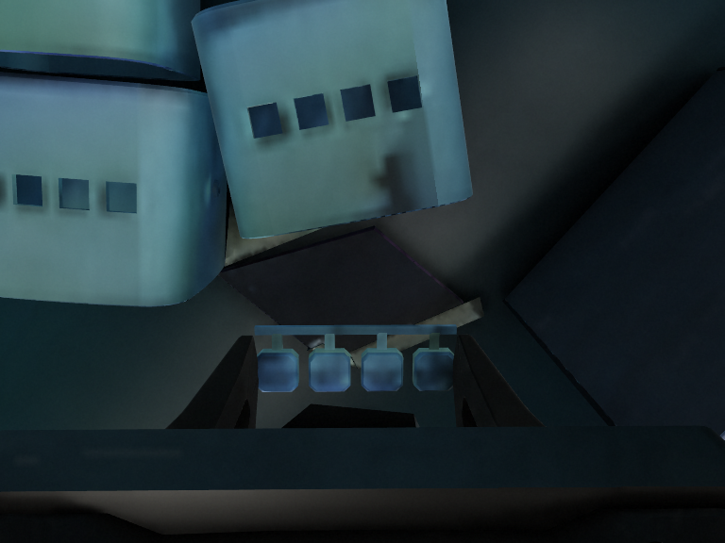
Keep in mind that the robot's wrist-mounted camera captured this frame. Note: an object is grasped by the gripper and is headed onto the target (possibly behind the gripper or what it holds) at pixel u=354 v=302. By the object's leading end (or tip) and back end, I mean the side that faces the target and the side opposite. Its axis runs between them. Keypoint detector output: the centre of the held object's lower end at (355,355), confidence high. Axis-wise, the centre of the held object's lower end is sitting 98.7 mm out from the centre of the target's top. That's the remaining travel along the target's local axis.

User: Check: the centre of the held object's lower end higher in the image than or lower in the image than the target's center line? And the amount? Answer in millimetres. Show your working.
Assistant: Leading end at (355,355), target at (354,302)
Gap along the axis ≈ 98.7 mm
Pushed straight on, it lands at (357,270)
Its miss has a component of 32.1 px toward the top of the picture
Scale that way ≈ 2.31 px/mm
Offset = 32.1 / 2.31 = 13.9 mm
=> 13.9 mm higher
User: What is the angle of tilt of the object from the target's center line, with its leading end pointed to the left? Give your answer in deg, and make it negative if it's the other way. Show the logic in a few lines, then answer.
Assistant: Leading end at (355,355)
10 mm back along its center line: (356,369)
If it were straight, that would be at (355,370)
The difference has a component of 0.7 px to the right
At about 4.16 px/mm, that's 0.7 / 4.16 = 0.2 mm
Its back end leans asin(0.2 / 10) = 1° that way, so its leading end points to the left
=> 1
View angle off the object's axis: 19°
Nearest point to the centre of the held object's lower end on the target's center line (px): (351,405)
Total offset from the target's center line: 14.0 mm
